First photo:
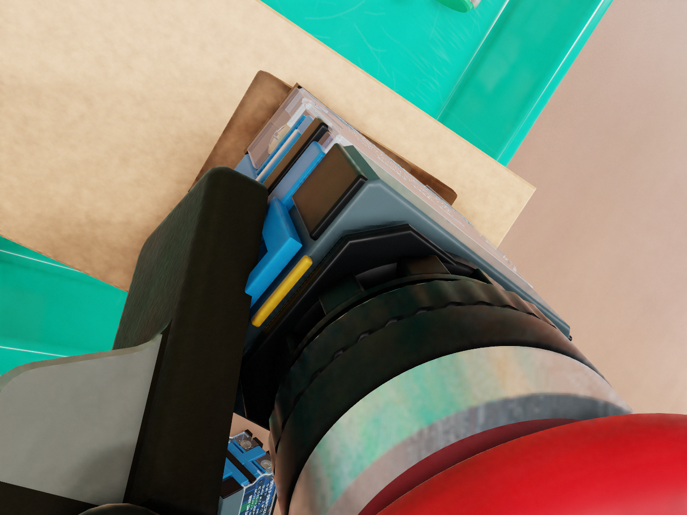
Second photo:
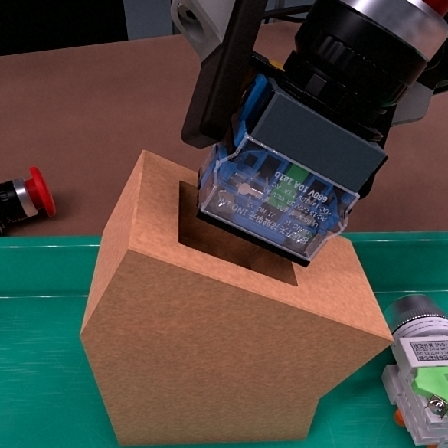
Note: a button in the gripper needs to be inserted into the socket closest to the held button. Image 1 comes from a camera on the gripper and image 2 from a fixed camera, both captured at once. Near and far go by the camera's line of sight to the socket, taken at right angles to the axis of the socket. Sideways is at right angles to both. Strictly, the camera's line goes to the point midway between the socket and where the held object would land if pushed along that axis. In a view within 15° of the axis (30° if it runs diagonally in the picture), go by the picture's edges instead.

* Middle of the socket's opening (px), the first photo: [316, 217]
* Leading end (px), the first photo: [325, 227]
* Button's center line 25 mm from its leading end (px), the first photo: [367, 308]
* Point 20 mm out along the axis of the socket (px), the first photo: [353, 259]
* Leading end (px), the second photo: [248, 217]
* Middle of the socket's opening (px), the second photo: [236, 231]
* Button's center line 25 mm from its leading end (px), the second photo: [296, 145]
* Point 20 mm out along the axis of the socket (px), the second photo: [273, 181]
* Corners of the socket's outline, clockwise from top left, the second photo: [179, 179], [281, 222], [298, 287], [177, 243]
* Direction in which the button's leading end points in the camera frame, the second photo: [-0.47, 0.74, 0.47]
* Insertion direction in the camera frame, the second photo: [-0.48, 0.67, 0.56]
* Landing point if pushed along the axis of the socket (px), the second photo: [237, 232]
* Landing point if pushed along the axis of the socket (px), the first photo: [314, 216]

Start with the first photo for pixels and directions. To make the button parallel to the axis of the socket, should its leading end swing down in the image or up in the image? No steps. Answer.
Down

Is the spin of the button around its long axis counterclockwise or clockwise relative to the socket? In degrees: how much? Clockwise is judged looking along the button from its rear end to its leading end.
6° clockwise

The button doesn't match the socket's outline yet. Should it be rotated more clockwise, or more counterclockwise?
It should be rotated more counterclockwise.

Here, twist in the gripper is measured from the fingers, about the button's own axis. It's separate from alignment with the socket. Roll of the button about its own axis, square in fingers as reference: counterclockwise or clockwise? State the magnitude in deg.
7° clockwise

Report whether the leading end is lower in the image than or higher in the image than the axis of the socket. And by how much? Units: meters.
0.0002 m higher

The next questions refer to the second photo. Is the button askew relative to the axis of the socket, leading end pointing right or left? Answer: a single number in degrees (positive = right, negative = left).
3

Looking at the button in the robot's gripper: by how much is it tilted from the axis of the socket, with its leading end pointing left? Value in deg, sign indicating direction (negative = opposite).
-3
